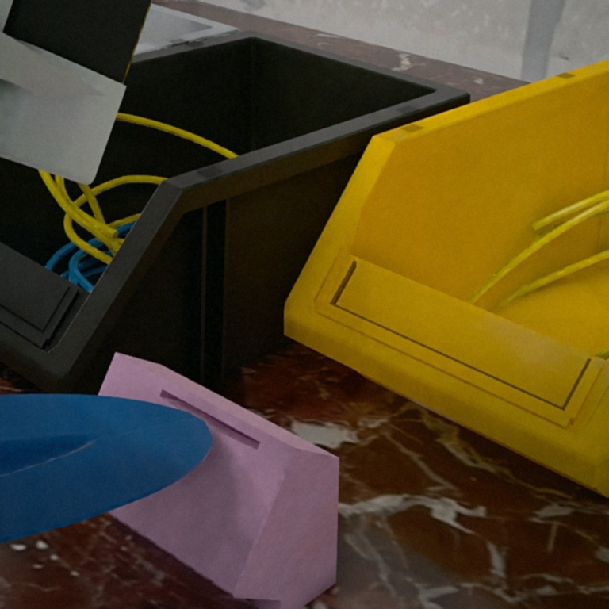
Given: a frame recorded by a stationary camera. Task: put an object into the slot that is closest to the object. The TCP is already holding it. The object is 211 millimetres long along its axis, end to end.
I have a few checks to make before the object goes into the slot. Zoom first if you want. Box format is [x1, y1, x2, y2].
[0, 210, 350, 560]
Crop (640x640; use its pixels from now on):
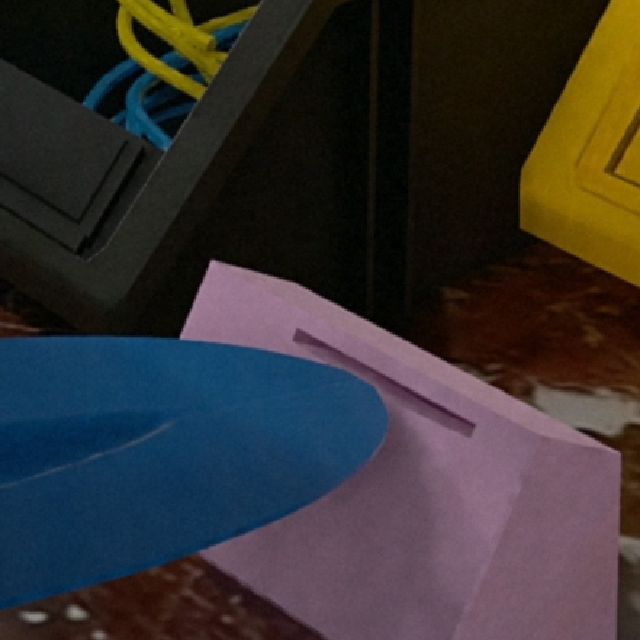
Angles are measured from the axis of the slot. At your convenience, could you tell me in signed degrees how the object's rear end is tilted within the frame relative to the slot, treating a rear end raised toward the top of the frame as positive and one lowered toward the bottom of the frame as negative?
-18°
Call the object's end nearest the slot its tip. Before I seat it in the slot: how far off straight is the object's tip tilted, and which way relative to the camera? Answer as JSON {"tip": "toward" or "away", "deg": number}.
{"tip": "toward", "deg": 5}
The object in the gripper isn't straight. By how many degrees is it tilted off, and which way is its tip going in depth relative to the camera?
5°, tip toward the camera
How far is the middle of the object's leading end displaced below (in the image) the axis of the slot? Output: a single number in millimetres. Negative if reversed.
0.3
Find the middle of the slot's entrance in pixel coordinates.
[379, 383]
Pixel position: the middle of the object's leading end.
[358, 381]
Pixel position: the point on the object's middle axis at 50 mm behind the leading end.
[40, 445]
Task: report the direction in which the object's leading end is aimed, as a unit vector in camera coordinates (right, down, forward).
[0.68, -0.08, 0.73]
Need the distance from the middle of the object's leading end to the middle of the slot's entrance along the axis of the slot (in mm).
4.8 mm
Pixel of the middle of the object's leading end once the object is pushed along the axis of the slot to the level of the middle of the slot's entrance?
[381, 386]
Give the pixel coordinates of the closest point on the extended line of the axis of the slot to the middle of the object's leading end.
[356, 378]
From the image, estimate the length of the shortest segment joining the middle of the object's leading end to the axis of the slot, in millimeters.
0.6 mm
